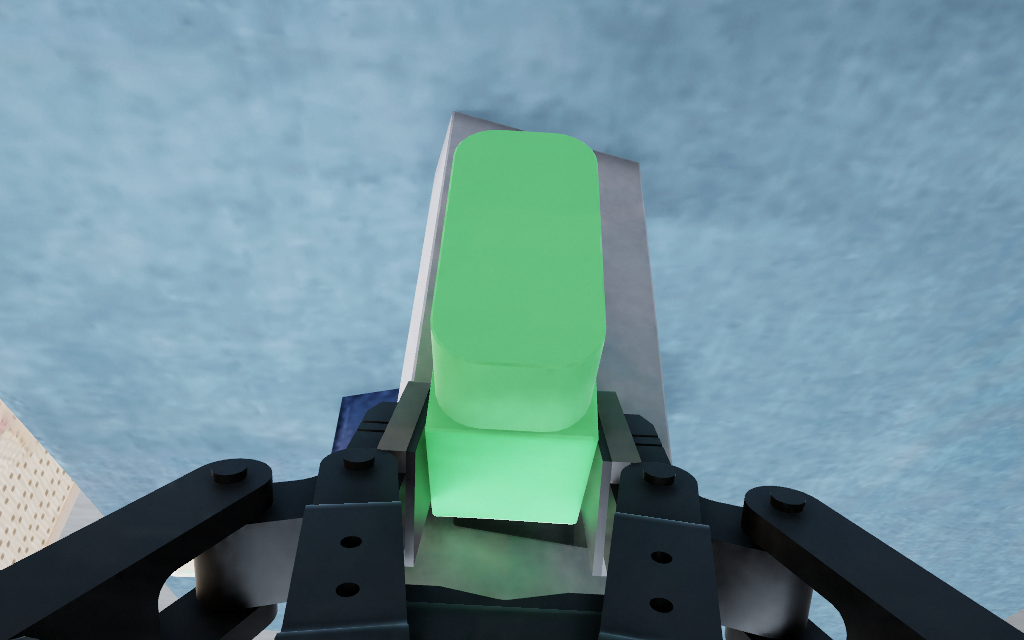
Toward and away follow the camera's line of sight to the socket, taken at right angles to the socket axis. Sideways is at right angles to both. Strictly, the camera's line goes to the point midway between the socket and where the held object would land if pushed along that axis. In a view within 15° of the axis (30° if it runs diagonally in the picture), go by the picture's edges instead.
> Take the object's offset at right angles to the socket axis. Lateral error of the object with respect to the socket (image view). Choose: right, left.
Left
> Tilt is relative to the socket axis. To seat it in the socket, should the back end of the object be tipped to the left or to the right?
right
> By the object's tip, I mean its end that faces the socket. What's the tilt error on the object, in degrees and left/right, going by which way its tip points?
13° right
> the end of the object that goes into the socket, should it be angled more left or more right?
left
